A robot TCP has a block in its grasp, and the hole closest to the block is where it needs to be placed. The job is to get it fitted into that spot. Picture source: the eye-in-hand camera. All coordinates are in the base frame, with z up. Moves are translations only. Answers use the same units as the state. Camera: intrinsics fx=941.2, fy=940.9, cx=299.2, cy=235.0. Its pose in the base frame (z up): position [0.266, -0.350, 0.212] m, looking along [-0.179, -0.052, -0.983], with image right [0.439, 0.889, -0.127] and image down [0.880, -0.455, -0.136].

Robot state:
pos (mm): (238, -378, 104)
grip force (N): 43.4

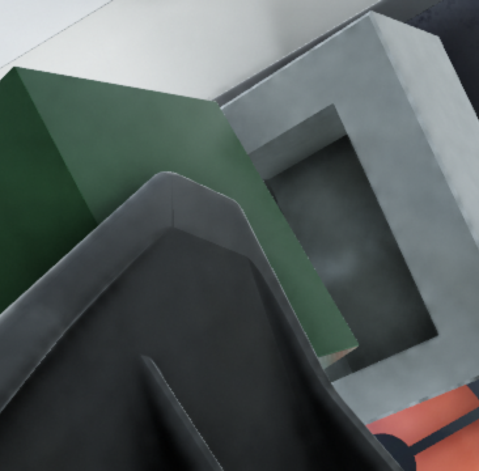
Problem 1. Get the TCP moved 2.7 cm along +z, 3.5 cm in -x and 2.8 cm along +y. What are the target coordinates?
(203, -350, 131)
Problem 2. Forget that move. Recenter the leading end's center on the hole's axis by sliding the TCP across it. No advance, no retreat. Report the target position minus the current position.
(0, 1, 0)
